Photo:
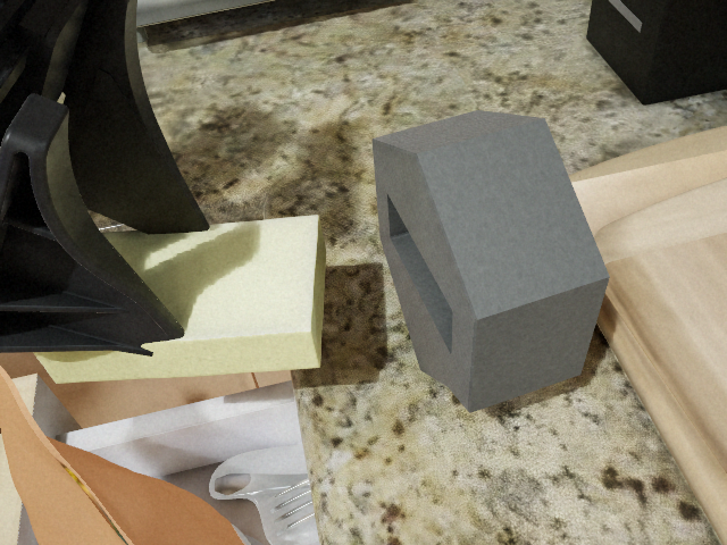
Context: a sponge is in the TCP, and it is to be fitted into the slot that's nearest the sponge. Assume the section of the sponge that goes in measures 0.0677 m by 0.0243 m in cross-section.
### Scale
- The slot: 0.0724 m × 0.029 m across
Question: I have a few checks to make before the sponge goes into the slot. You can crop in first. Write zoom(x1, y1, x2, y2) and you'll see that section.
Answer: zoom(100, 90, 520, 510)
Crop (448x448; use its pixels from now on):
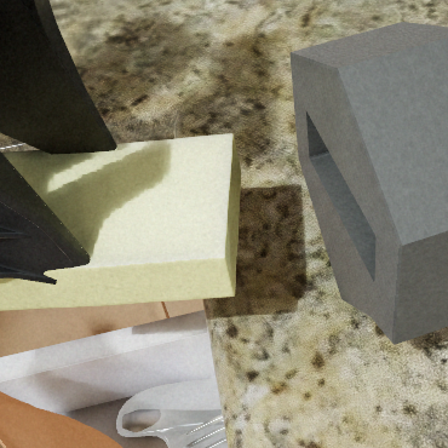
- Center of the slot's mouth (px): [338, 193]
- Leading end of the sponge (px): [234, 210]
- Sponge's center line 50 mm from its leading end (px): [112, 219]
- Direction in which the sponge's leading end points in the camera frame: [0.99, -0.07, -0.08]
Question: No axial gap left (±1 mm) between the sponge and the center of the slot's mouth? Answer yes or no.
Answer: No
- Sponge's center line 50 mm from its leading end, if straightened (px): [112, 248]
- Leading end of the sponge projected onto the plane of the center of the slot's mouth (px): [331, 181]
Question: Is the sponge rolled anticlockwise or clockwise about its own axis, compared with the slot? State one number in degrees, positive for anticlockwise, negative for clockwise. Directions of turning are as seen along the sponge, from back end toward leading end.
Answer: 3
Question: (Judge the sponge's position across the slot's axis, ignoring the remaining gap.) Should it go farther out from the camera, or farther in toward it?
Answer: Farther in toward the camera, 6.8 mm.
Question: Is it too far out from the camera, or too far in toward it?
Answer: Too far out from the camera, 6.8 mm.
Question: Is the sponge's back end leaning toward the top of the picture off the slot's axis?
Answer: Yes
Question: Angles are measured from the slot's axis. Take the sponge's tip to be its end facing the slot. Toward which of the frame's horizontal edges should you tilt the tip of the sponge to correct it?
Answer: Toward the top edge
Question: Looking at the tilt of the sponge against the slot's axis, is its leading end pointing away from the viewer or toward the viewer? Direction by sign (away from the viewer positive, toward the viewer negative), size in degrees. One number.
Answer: -14
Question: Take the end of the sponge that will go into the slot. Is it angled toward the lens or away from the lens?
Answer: Toward the lens
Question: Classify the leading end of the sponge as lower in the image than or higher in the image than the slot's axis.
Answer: Higher
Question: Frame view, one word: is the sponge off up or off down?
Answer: up
